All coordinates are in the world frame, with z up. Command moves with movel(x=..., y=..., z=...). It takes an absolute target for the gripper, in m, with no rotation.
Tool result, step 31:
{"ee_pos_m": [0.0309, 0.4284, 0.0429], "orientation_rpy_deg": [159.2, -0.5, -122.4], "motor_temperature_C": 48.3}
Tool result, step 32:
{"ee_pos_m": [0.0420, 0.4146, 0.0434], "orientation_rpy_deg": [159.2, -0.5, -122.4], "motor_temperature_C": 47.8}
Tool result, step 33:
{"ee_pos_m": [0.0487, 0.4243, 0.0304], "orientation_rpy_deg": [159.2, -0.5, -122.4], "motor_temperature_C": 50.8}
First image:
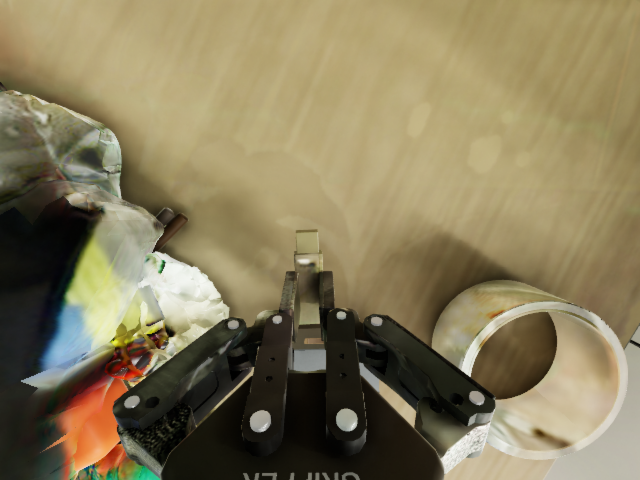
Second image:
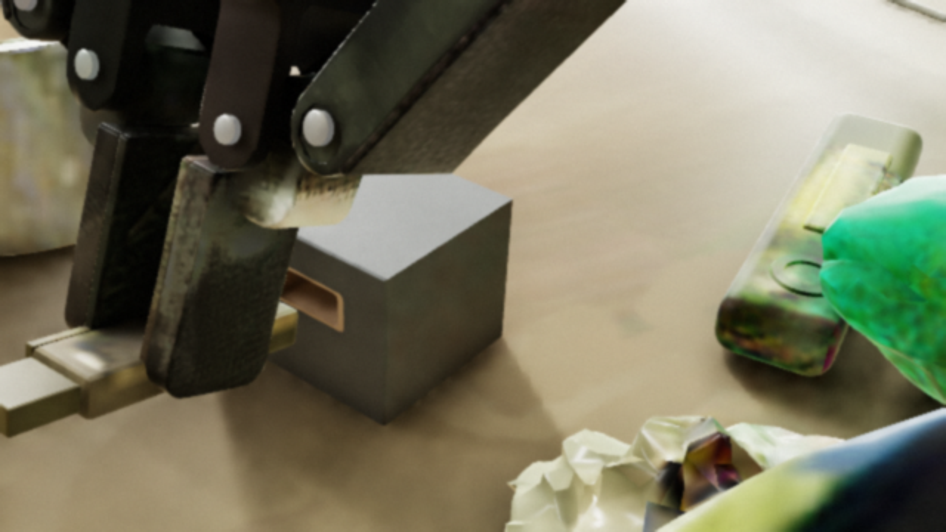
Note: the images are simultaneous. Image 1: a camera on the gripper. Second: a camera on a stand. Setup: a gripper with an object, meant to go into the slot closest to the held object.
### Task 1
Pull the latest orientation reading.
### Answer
[159.2, -0.5, -122.4]
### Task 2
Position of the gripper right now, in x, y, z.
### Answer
[0.0487, 0.4243, 0.0304]
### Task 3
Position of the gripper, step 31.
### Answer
[0.0309, 0.4284, 0.0429]
